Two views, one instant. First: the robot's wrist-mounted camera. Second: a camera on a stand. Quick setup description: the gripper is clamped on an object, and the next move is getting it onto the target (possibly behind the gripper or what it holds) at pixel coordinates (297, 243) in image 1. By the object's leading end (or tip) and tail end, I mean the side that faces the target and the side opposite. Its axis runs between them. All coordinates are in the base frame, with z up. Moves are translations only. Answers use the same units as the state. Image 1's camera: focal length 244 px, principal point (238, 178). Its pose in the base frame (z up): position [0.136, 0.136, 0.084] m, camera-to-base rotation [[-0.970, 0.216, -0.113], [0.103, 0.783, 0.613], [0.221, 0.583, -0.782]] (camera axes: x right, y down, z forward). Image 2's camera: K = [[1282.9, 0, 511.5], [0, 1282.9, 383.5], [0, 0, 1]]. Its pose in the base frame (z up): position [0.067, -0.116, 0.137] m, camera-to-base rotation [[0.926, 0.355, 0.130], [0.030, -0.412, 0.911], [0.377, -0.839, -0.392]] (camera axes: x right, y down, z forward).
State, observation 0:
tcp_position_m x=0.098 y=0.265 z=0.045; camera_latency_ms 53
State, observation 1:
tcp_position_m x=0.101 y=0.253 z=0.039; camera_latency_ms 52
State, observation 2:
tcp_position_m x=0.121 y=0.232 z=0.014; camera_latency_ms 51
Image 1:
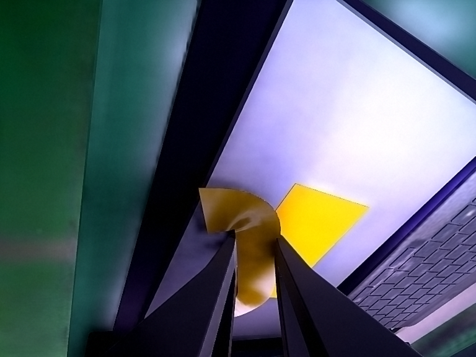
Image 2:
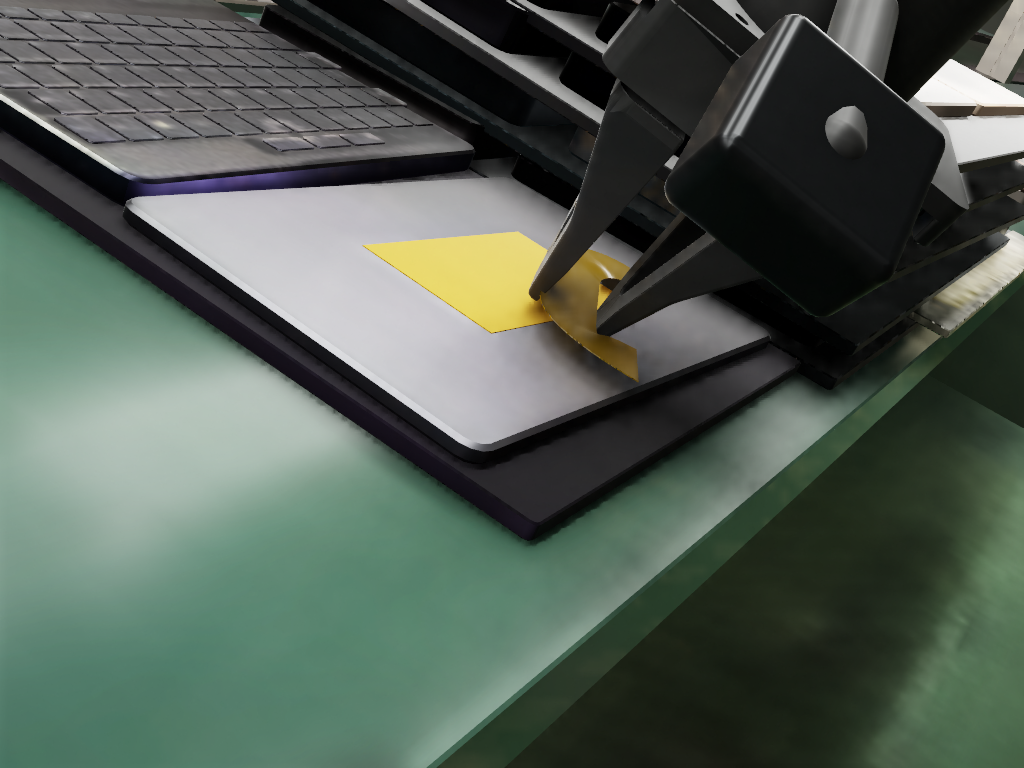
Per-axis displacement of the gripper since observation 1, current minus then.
x=0.020 y=-0.021 z=-0.025
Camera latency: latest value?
51 ms
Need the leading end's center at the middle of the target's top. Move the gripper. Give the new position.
x=0.093 y=0.233 z=0.009
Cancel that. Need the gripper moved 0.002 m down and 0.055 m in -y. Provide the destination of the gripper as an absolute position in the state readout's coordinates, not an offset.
x=0.121 y=0.177 z=0.012
